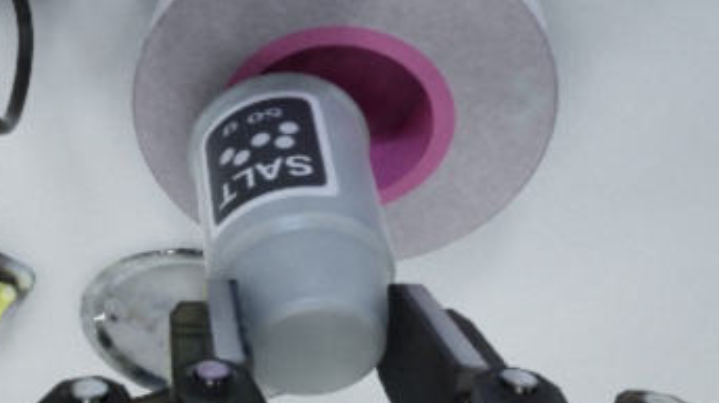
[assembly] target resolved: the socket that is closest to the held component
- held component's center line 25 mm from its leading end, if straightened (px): [268, 215]
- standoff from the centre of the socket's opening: 5.3 mm
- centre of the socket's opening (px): [332, 128]
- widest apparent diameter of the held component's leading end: 180 px
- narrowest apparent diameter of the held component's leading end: 146 px
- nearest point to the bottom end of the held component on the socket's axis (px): [331, 141]
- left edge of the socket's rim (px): [236, 122]
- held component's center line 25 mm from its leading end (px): [287, 209]

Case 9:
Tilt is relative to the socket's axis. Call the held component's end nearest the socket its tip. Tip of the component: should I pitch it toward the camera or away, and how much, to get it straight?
Toward, 5°

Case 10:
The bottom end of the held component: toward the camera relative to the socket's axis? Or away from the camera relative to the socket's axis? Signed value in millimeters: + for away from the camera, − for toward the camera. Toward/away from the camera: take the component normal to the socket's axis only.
3.6
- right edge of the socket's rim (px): [432, 134]
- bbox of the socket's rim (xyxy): [237, 45, 433, 199]
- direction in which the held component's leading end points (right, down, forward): [0.01, -0.66, 0.75]
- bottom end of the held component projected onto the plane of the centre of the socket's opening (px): [278, 136]
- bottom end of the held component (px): [276, 149]

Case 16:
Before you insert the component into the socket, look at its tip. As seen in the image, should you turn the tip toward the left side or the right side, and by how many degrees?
The right side, 10 degrees

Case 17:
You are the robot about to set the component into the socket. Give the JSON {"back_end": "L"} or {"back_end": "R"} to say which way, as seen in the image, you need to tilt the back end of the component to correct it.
{"back_end": "L"}
